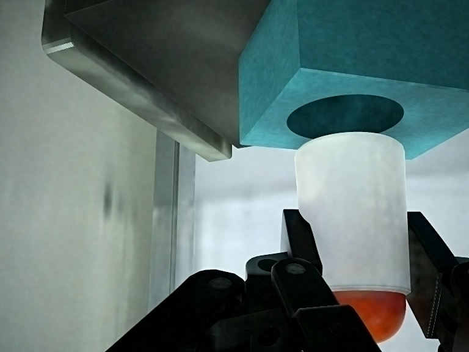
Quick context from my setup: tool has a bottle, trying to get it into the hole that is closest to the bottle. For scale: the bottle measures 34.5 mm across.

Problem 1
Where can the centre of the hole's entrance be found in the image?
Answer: (344, 119)

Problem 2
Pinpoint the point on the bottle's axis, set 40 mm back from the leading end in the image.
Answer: (355, 276)

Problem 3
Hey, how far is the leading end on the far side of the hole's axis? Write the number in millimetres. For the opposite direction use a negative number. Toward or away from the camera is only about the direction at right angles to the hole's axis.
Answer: 1

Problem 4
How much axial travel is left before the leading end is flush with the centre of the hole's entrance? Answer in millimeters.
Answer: 11 mm

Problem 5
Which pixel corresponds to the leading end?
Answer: (348, 151)

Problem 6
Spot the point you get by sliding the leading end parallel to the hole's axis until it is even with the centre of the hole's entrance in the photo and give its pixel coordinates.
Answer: (345, 120)

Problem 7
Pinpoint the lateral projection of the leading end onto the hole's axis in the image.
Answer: (346, 151)

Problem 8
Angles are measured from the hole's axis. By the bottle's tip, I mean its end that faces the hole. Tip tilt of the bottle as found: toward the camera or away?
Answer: As found, the tip is tilted 2.0° away from the camera.

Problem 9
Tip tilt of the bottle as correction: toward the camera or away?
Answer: As correction, the tip should be tilted 2.0° toward the camera.

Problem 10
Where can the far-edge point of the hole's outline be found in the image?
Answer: (345, 139)
